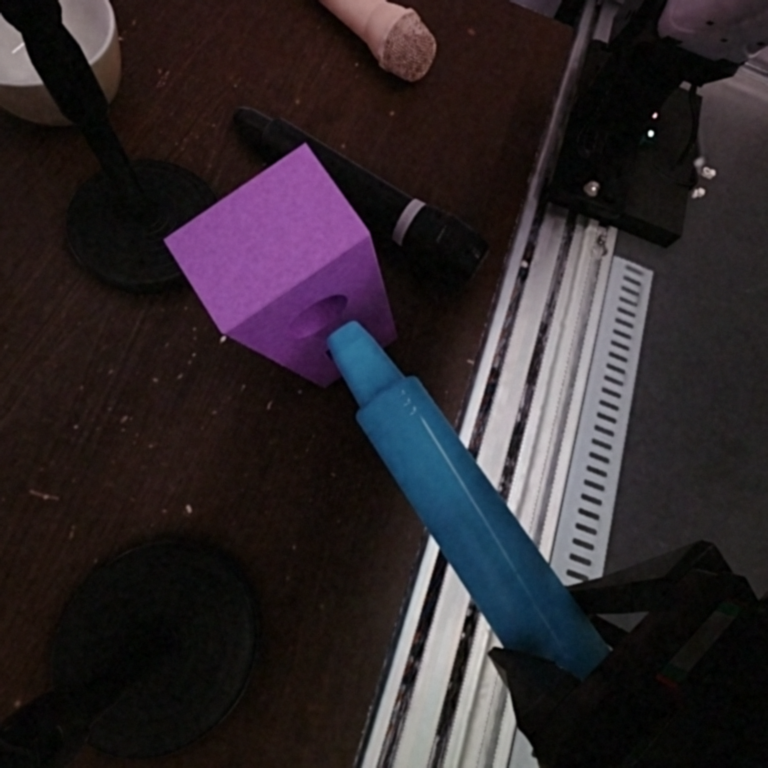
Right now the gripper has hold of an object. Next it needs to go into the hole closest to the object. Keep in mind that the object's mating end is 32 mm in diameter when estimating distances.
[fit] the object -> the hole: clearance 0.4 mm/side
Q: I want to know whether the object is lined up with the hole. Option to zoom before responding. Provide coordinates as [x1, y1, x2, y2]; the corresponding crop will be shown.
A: [220, 200, 580, 560]
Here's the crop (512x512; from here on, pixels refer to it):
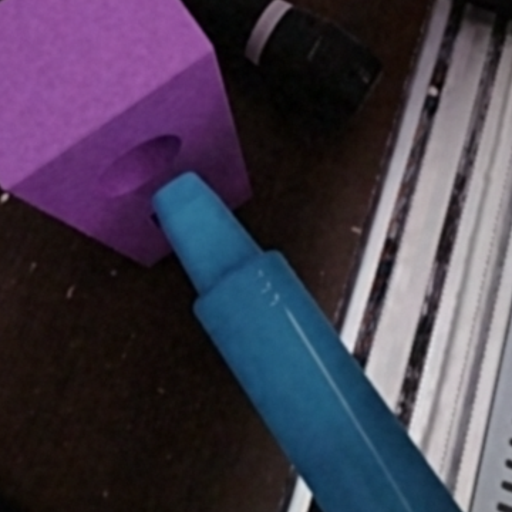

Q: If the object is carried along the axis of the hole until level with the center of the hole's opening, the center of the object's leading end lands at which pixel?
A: [151, 154]

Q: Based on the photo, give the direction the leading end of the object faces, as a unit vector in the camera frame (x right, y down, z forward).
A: [-0.55, -0.81, 0.18]

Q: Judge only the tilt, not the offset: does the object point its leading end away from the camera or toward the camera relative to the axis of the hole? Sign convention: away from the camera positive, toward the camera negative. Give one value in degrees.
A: 1

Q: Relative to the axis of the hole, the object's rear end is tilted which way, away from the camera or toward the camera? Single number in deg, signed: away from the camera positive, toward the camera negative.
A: -1

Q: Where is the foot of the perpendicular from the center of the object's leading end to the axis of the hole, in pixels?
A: [160, 199]

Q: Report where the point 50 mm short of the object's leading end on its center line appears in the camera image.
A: [261, 318]

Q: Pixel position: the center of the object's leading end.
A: [173, 187]

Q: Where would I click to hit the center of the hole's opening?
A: [139, 167]

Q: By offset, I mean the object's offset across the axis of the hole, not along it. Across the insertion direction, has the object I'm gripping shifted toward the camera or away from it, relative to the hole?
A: It has shifted toward the camera.

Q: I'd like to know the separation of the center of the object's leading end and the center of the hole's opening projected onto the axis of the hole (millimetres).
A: 13.0 mm
